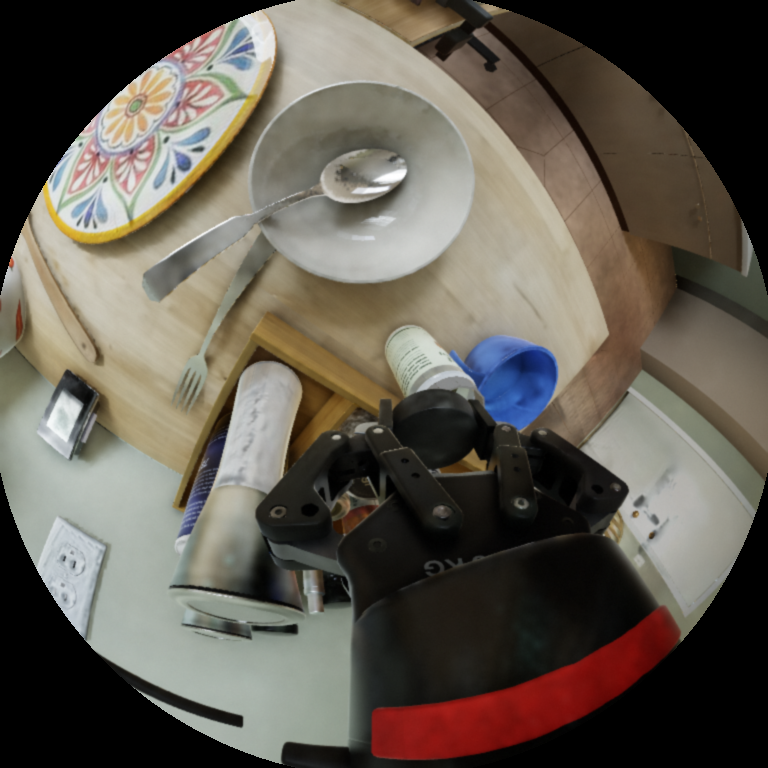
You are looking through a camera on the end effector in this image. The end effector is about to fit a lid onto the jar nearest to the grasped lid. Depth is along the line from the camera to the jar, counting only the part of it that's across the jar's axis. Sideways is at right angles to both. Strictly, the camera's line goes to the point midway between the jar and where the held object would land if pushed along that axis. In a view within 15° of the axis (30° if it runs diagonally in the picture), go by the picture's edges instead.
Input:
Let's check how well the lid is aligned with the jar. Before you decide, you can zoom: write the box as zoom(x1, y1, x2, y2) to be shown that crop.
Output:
zoom(310, 280, 540, 510)
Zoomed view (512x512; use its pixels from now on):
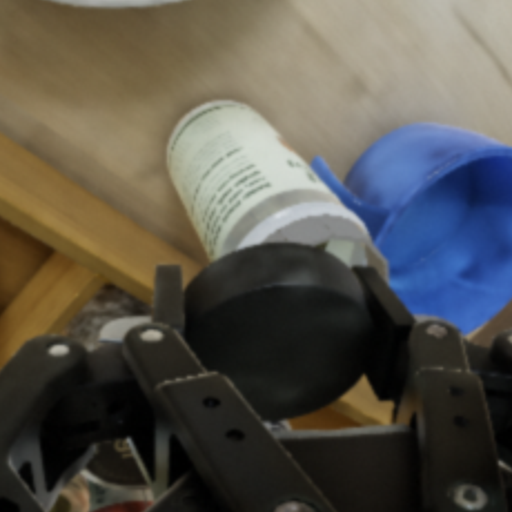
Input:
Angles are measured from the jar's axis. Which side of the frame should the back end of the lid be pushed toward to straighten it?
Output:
Right
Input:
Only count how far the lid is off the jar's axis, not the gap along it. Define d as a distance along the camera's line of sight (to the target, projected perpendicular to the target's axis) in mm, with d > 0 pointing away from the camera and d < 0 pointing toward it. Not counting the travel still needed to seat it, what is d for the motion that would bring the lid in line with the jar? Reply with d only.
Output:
11
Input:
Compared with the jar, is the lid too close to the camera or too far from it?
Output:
Too close
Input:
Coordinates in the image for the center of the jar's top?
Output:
(320, 303)
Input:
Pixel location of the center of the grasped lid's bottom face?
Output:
(269, 319)
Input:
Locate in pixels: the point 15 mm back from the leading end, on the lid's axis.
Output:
(277, 360)
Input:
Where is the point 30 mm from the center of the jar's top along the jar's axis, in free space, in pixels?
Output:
(367, 375)
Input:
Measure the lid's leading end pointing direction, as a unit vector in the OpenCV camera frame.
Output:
[-0.01, -0.58, 0.82]
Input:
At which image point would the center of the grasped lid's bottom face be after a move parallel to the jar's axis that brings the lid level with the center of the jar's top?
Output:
(263, 307)
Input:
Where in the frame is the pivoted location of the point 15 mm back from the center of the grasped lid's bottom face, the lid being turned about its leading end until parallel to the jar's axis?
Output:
(289, 356)
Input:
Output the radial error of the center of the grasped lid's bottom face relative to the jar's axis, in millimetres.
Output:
18 mm
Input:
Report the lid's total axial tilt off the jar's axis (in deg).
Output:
12.0°
